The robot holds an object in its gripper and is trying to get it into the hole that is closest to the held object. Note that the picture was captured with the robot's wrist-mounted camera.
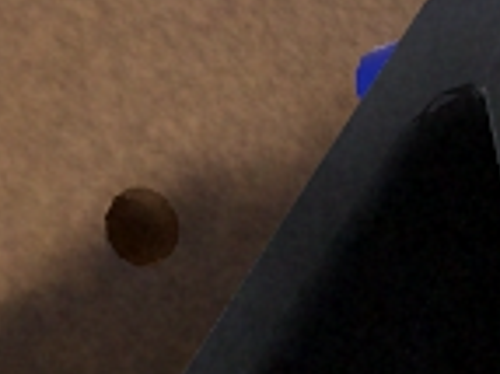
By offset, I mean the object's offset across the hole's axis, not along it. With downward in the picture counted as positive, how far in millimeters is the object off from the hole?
-2.7 mm
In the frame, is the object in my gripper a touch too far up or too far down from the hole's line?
up
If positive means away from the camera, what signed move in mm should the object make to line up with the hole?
-3.1 mm
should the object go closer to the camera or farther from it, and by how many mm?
closer to the camera, 3.1 mm
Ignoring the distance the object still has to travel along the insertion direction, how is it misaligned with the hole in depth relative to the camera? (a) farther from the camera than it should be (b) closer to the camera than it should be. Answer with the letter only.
a
